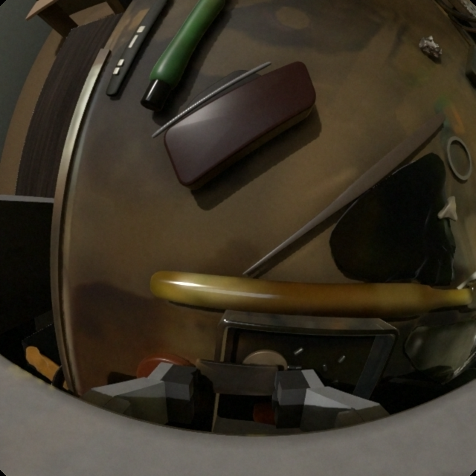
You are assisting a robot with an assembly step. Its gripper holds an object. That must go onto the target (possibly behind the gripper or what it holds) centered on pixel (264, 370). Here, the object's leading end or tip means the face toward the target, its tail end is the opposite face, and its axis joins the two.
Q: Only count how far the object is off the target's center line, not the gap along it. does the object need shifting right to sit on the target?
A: yes
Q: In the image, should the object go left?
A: No
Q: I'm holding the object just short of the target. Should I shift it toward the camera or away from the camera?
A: I should shift it away from the camera.
